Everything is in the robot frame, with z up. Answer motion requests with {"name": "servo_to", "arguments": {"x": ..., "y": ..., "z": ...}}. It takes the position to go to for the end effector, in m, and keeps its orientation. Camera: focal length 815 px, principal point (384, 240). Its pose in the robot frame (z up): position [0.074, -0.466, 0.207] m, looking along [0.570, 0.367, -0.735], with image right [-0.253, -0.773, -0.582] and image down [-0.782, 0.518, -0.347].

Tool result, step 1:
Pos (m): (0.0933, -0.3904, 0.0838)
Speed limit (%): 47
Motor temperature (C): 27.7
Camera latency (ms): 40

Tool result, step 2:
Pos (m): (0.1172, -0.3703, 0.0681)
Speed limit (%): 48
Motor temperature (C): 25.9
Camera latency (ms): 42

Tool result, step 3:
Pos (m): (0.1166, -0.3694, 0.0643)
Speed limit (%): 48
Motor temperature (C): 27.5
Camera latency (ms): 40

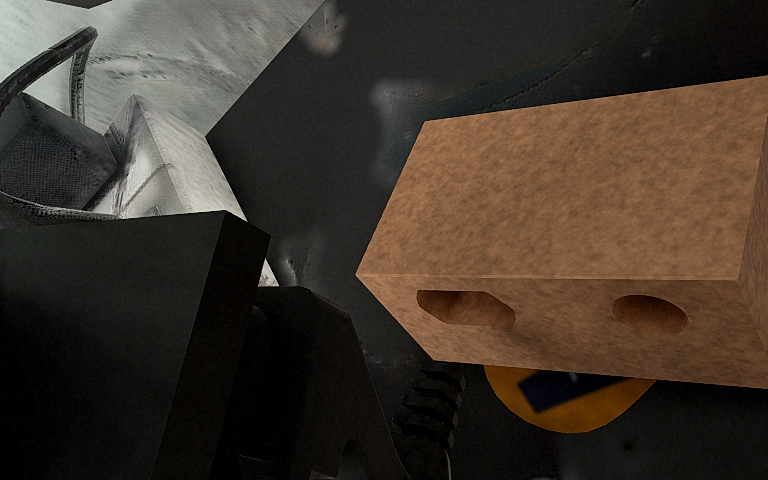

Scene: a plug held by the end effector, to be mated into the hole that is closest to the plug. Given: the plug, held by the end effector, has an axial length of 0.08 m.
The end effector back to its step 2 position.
{"name": "servo_to", "arguments": {"x": 0.1172, "y": -0.3703, "z": 0.0681}}
